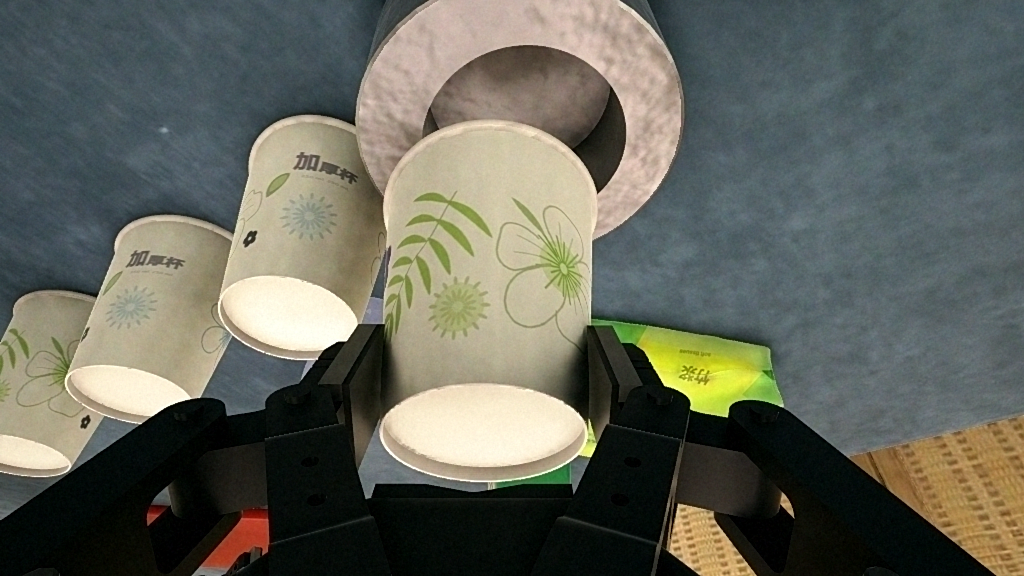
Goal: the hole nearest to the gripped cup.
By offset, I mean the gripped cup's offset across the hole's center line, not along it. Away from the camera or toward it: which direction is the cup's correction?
Toward the camera.
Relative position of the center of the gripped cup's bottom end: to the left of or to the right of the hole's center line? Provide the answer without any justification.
Left
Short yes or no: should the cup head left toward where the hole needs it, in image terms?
No
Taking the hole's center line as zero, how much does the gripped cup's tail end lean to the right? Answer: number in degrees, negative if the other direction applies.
-1
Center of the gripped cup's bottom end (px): [487, 212]
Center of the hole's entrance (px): [520, 147]
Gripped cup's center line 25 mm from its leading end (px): [486, 264]
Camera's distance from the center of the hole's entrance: 21.5 cm
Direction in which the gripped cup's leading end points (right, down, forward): [-0.01, -0.75, 0.66]
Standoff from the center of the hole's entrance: 25.1 mm
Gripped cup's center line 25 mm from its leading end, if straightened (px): [488, 264]
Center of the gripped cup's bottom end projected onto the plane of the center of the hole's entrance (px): [487, 168]
